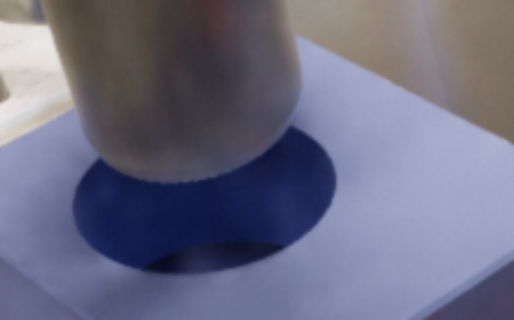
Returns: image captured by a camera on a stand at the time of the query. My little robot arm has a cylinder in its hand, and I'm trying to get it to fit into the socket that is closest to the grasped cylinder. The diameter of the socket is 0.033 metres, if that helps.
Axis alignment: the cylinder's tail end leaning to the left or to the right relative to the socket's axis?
Left

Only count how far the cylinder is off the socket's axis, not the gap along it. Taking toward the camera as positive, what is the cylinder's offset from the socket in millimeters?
-10.5 mm

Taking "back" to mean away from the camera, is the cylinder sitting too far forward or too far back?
too far back

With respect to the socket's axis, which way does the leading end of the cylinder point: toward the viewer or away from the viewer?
Away

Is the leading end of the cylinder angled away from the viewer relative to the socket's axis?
Yes
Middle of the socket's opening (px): [203, 190]
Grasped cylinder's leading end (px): [194, 109]
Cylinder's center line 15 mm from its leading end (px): [169, 16]
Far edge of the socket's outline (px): [192, 117]
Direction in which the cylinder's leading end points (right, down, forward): [0.23, 0.65, 0.72]
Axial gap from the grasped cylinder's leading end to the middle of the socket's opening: 5.0 mm
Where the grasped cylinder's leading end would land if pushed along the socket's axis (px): [198, 142]
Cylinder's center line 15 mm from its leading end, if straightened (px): [178, 7]
